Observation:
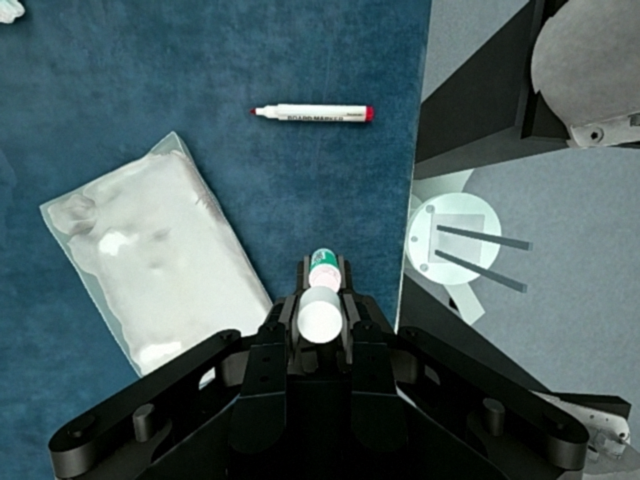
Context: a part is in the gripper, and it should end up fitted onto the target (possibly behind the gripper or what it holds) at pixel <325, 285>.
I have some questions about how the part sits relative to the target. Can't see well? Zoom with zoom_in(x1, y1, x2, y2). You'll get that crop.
zoom_in(270, 260, 370, 360)
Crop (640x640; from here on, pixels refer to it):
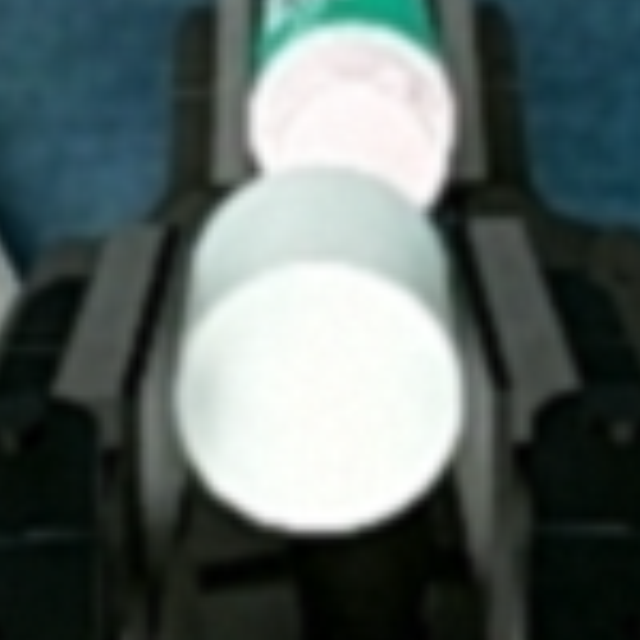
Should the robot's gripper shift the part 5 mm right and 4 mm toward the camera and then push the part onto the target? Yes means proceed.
Yes. It's already straight, so go ahead.
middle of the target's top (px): (355, 164)
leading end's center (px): (319, 285)
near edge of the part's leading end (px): (311, 162)
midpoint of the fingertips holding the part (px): (317, 348)
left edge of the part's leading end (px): (190, 293)
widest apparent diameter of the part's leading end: 259 px
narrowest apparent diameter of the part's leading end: 242 px
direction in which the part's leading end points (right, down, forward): [0.00, -0.17, 0.98]
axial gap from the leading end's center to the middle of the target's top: 24 mm
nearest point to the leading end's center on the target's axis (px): (364, 242)
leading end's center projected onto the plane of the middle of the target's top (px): (317, 202)
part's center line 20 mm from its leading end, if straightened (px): (322, 373)
